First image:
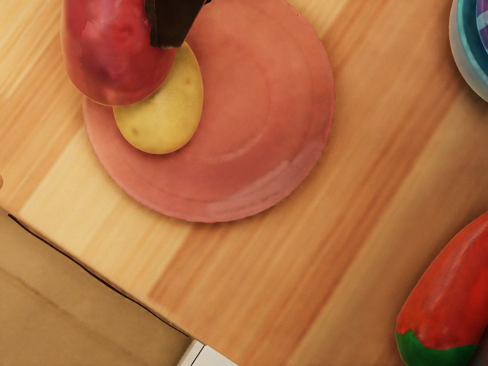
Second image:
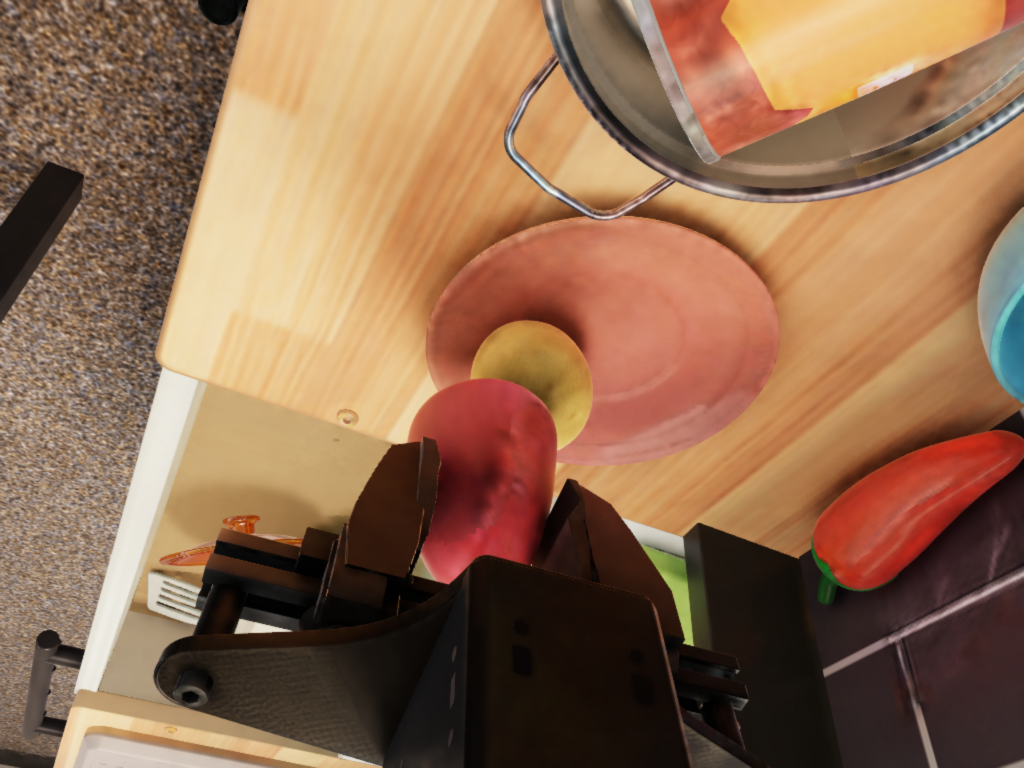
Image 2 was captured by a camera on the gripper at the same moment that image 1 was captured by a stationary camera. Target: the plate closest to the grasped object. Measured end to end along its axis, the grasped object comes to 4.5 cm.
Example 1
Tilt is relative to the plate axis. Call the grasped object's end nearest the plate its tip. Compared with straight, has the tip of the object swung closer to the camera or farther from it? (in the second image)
farther

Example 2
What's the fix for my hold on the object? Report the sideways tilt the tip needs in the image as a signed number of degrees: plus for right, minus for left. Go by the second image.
1.6°

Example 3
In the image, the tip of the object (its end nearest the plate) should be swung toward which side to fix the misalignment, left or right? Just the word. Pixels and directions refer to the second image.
right

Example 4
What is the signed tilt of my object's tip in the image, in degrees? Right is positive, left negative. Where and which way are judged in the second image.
-1.6°

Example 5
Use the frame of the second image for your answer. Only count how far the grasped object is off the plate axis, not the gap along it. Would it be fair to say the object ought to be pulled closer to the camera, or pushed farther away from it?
pushed

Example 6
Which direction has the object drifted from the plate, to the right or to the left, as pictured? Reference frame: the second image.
It has drifted to the left.
